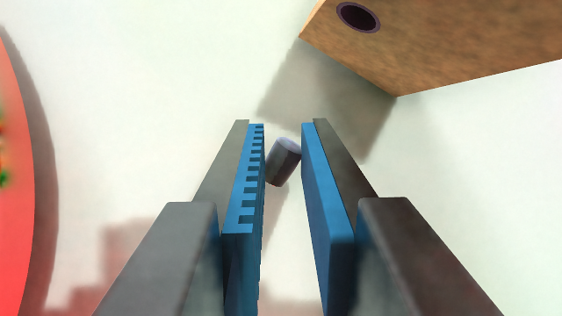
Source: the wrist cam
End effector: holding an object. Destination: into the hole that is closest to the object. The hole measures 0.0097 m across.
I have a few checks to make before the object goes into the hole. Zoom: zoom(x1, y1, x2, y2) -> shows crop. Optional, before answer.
zoom(210, 0, 450, 240)
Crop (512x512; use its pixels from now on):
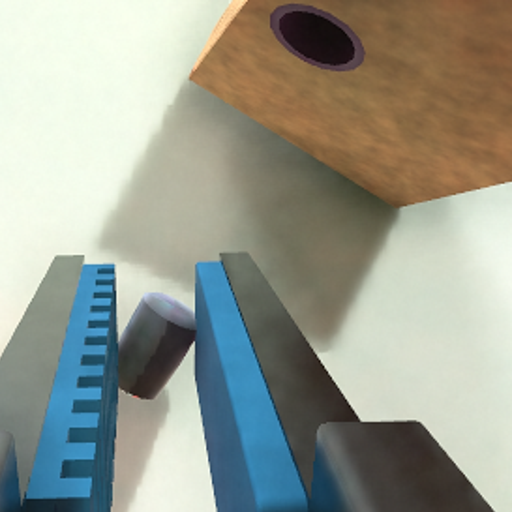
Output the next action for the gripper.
Swing the object's rear end 21.7 degrees closer to the camera, pivoting on its leading end. Move the object 6.2 mm closer to the camera. Then guide it straight in.
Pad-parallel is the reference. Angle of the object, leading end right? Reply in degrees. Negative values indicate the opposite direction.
+28.4
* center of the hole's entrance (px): (316, 39)
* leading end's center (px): (175, 307)
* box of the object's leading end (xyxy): [145, 288, 204, 326]
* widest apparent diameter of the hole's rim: 82 px
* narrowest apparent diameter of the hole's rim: 43 px
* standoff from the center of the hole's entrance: 35.4 mm
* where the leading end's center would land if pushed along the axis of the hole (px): (304, 61)
